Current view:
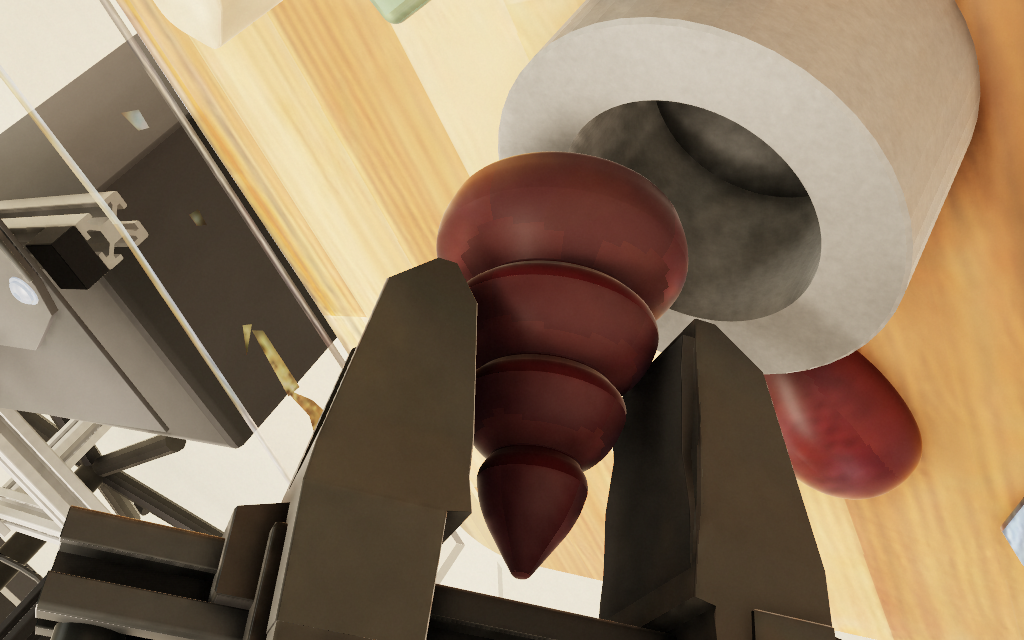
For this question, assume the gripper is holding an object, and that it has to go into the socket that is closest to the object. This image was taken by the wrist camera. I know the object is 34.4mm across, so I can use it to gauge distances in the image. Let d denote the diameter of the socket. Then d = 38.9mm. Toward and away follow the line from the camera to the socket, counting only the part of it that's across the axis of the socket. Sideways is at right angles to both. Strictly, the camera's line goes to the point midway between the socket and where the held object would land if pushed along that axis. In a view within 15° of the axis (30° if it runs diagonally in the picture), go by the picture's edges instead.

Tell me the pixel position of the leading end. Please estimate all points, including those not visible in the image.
[566, 214]
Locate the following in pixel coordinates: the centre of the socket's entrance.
[685, 218]
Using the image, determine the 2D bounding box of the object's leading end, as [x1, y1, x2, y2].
[460, 142, 675, 274]
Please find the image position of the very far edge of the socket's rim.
[630, 287]
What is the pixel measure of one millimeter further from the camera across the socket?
5.0
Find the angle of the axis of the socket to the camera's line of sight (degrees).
46°
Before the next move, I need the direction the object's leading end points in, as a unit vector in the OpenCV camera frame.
[0.13, -0.85, 0.51]
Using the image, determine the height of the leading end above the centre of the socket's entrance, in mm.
8.6 mm
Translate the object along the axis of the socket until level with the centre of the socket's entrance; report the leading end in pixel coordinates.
[594, 178]
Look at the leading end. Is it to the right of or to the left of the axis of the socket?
Left
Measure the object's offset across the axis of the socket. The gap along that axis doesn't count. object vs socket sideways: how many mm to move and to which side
14.1 mm, right
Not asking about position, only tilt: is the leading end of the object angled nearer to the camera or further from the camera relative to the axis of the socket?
Nearer
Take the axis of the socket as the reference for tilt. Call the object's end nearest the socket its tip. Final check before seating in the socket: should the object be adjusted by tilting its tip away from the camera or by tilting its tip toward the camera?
It should be adjusted by tilting its tip 2° away from the camera.
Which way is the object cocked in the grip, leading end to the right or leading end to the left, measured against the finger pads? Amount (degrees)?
Right, 1°
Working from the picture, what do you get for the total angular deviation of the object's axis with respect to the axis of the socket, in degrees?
24°
